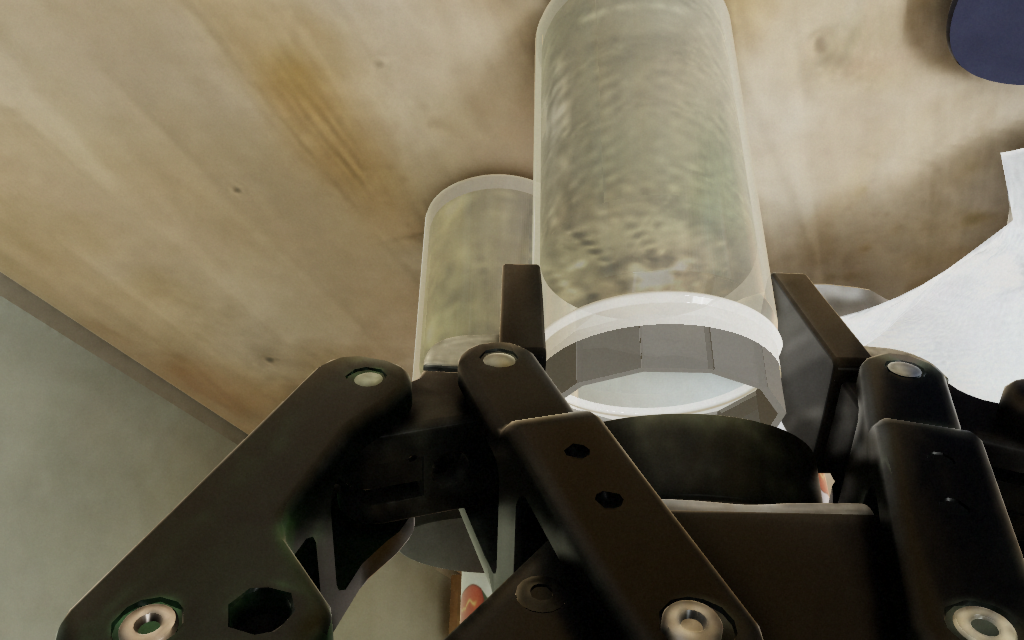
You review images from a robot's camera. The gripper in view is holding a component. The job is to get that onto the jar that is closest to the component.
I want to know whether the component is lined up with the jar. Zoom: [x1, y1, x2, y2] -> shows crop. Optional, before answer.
[520, 210, 950, 640]
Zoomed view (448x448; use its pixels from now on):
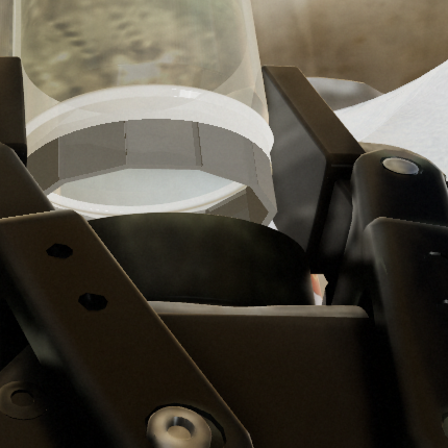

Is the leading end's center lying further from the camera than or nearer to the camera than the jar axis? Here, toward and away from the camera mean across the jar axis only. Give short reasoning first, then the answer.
Leading end at (150, 275), jar at (143, 224)
Gap along the axis ≈ 10.0 mm
Pushed straight on, it lands at (145, 220)
Its miss has a component of 4.4 px nearer to the camera
Scale that way ≈ 2.39 px/mm
Offset = 4.4 / 2.39 = 1.8 mm
Answer: nearer

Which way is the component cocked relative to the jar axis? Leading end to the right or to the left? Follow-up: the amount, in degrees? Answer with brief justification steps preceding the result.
Leading end at (150, 275)
10 mm back along its center line: (154, 334)
If it were straight, that would be at (155, 333)
The difference has a component of 0.6 px to the left
At about 6.3 px/mm, that's 0.6 / 6.3 = 0.1 mm
Its rear end leans asin(0.1 / 10) = 1° that way, so its leading end points to the right
Answer: 1° right
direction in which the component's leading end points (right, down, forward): [0.02, -0.86, 0.51]
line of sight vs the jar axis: 66°
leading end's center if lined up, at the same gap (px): (148, 279)
